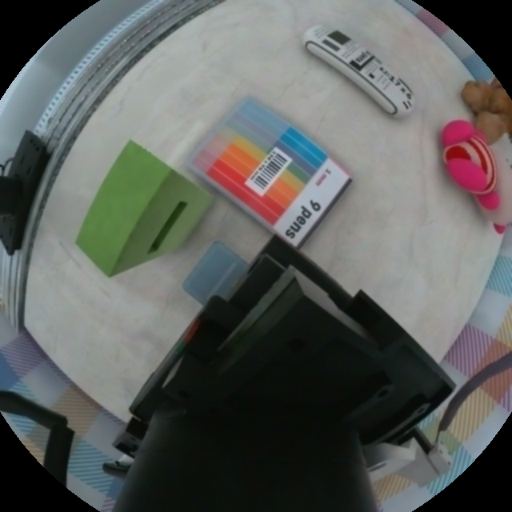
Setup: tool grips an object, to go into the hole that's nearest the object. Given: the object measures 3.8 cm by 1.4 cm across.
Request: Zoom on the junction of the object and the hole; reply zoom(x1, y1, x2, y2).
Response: zoom(120, 170, 270, 320)
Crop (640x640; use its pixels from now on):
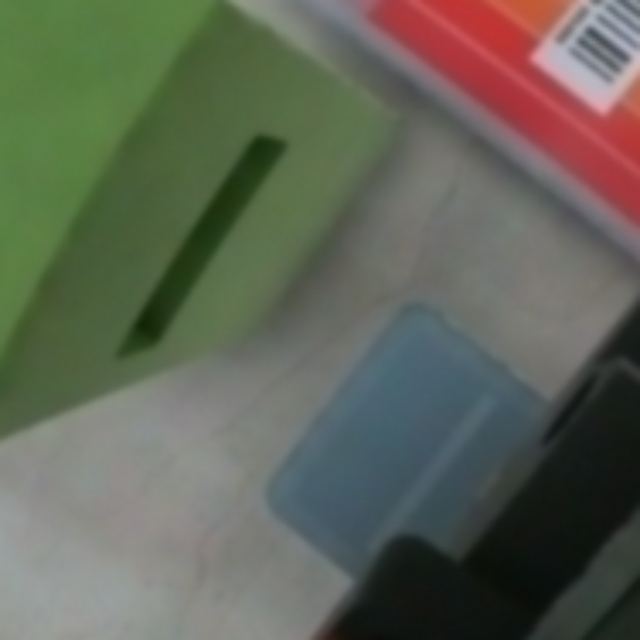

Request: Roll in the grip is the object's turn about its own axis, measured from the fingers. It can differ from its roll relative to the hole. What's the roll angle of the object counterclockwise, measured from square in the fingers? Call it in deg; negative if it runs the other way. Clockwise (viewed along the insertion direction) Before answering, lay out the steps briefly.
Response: Across its leading end, its midline runs from (269, 491) to (415, 301)
Square in the fingers, that would run from (281, 485) to (407, 301)
So it's rolled about 17° clockwise
So: -17

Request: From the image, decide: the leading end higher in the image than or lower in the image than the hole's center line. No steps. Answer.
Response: lower

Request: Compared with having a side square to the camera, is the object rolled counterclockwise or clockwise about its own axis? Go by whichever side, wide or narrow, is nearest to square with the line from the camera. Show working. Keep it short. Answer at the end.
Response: Across its leading end, its midline runs from (269, 491) to (415, 301)
Square to the camera, that would run from (266, 492) to (416, 304)
So it's rolled about 7° counterclockwise
So: counterclockwise

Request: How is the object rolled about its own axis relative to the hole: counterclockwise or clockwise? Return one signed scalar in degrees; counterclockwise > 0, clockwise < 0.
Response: -11

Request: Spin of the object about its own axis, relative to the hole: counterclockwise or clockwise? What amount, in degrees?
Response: 11 degrees clockwise

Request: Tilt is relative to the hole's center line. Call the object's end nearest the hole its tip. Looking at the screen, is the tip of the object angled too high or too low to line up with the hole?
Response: Too high

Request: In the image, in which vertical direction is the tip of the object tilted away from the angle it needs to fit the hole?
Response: Up

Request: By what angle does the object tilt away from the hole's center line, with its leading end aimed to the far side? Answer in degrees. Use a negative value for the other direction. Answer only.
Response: 6

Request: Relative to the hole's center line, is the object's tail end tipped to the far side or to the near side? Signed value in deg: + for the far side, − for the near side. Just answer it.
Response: -6

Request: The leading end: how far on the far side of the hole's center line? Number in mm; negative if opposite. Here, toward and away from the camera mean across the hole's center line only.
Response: -0.4

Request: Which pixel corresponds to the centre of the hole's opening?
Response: (200, 248)

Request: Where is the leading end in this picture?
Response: (340, 397)

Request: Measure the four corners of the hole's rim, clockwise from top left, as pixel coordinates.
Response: (256, 132), (291, 142), (157, 346), (111, 361)

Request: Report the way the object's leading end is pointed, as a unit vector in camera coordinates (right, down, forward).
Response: [-0.79, -0.62, -0.01]

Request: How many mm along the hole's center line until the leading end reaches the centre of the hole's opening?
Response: 31.5 mm

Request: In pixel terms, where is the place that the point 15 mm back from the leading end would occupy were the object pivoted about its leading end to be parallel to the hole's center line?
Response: (420, 457)

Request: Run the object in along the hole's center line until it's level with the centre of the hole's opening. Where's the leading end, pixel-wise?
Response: (181, 272)

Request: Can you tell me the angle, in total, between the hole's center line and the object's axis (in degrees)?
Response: 6
